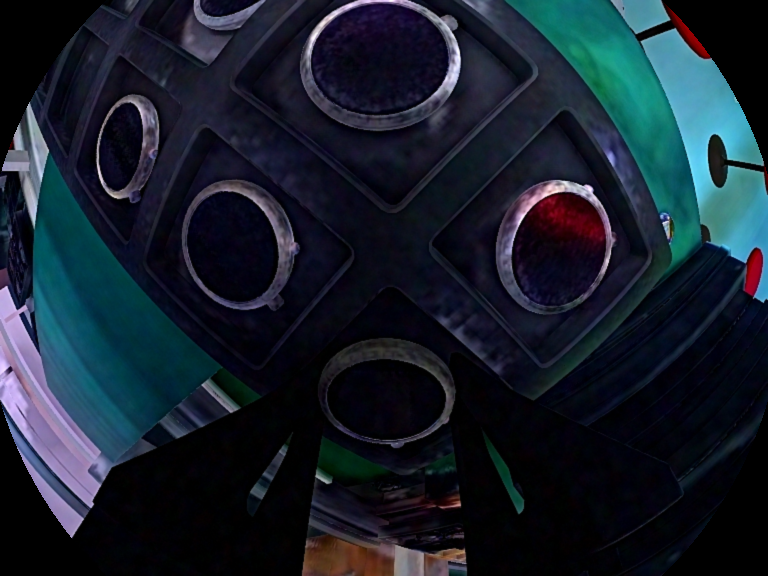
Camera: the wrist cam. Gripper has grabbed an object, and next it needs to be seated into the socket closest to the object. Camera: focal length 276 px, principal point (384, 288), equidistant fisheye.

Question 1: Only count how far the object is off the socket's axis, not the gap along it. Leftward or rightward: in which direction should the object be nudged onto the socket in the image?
Rightward
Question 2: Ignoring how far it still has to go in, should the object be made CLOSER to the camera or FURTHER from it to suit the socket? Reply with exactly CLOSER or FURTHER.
FURTHER
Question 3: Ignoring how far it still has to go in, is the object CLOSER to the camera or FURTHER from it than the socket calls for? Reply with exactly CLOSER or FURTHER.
CLOSER
